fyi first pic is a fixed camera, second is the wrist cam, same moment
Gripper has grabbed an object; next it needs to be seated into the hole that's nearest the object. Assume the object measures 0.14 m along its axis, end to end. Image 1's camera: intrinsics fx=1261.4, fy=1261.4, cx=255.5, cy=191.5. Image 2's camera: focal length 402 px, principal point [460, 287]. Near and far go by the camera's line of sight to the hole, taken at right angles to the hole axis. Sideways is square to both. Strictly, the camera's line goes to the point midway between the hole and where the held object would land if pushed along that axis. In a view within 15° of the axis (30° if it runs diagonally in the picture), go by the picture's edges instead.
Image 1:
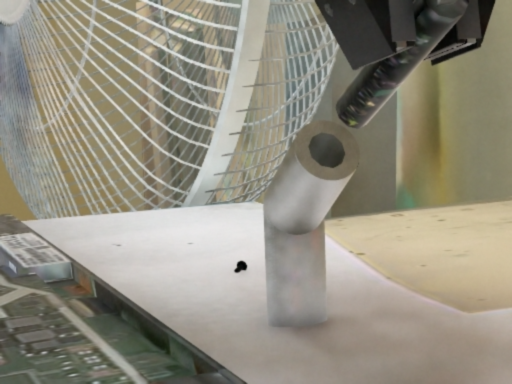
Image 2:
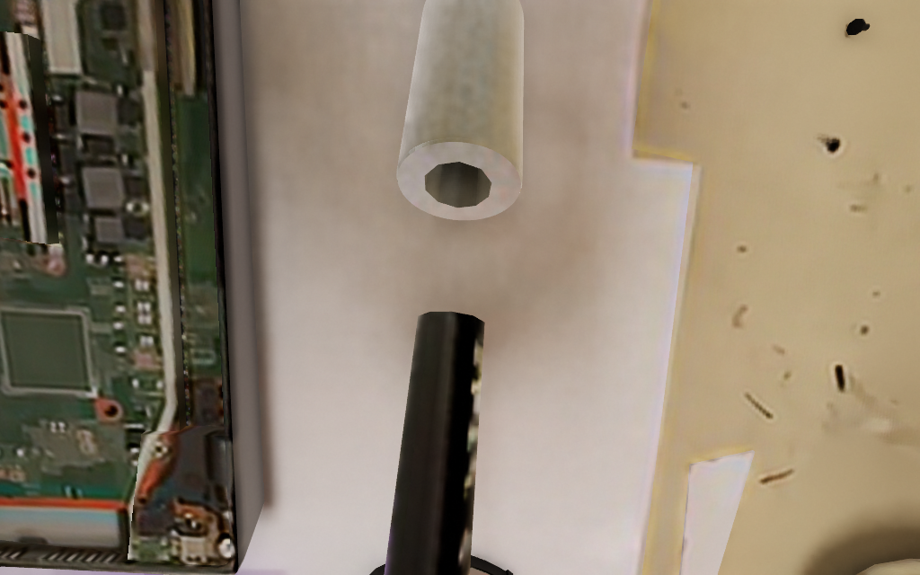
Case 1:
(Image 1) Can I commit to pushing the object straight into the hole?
Not yet. Tilt the object's rear end 4 degrees to the left and 5 degrees away from the viewer, pivoting on its leading end. Move the object 0.6 mm toward the viewer. Then slide it straight in.
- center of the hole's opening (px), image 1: [327, 150]
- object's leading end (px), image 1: [352, 111]
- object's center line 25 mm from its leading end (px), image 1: [382, 75]
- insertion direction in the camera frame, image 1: [-0.23, 0.43, 0.87]
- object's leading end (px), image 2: [452, 320]
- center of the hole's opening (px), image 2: [458, 186]
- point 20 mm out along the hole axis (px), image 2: [449, 300]
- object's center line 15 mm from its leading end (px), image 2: [441, 433]
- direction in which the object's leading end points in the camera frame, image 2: [0.09, -0.96, 0.28]
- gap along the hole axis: 22.9 mm
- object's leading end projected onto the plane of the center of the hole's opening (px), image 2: [463, 186]
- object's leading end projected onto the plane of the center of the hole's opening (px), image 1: [329, 149]
